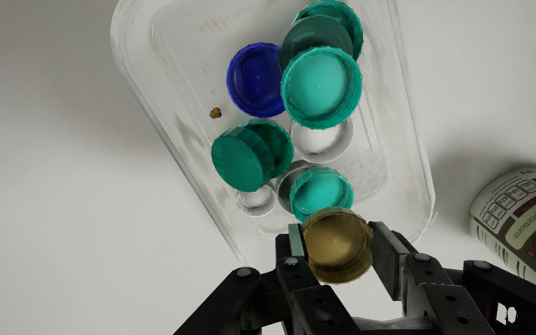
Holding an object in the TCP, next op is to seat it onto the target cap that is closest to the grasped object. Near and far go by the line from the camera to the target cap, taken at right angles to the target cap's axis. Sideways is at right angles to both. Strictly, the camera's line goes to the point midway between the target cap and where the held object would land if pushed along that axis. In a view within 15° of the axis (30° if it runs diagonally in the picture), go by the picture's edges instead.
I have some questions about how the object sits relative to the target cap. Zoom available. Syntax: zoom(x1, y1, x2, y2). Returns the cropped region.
zoom(250, 120, 410, 280)
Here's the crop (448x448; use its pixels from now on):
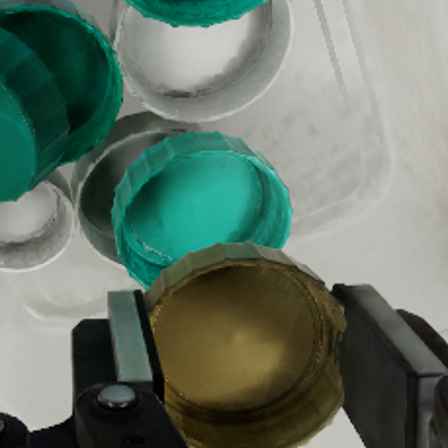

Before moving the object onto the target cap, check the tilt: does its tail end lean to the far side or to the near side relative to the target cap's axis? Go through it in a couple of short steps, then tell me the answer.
If it were straight, the object would be seen about 43° from end-on
It's seen about 28° from end-on
Its tail end leans 43 - 28 = 15° to the near side, so its leading end points to the far side
Final answer: near side

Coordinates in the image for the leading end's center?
(232, 335)

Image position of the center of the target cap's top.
(205, 229)

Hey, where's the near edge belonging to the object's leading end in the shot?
(193, 246)

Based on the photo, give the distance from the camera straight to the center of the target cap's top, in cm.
19.4 cm

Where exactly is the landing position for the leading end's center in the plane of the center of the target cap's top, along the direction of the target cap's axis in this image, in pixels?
(194, 242)
